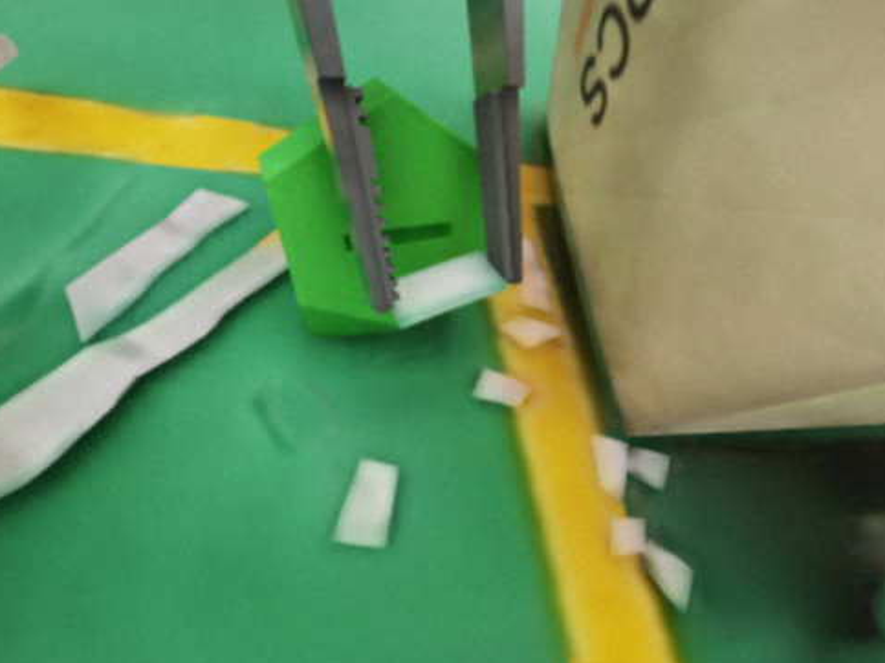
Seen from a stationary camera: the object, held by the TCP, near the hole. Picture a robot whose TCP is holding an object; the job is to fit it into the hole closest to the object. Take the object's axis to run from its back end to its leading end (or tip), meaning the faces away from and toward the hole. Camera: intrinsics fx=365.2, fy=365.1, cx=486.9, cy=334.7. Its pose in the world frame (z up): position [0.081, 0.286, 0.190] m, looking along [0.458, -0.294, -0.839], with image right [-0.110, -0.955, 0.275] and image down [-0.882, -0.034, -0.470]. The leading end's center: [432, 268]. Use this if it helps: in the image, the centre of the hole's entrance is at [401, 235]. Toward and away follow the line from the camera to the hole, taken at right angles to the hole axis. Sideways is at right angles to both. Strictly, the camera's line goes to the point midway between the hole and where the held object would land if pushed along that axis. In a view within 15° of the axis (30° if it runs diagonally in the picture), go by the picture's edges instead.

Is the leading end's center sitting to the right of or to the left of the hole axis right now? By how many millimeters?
2.2 mm right
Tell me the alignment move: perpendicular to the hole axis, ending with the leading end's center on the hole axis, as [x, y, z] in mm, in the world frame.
[-0.5, 3.8, 1.9]
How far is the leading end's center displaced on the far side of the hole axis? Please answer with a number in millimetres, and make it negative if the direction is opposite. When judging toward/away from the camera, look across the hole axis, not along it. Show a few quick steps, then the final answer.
Leading end at [432, 268], hole at [401, 235]
Gap along the axis ≈ 21.9 mm
Pushed straight in, it lands at [411, 239]
Its miss has a component of 8.4 px further from the camera
Scale that way ≈ 2.34 px/mm
Offset = 8.4 / 2.34 = 3.6 mm
So: 3.6
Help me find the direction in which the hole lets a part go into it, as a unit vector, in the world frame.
[0.89, 0.29, -0.35]
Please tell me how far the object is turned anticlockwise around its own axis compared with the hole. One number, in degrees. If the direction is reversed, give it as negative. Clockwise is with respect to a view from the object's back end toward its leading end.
9
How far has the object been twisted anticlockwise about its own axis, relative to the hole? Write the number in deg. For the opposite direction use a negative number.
9
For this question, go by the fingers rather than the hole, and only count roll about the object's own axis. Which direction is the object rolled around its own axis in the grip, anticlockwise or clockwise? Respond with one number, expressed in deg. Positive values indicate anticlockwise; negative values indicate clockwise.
9
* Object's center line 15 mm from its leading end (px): [450, 293]
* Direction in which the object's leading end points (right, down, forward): [-0.47, -0.65, 0.60]
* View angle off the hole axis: 32°
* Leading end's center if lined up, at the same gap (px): [422, 265]
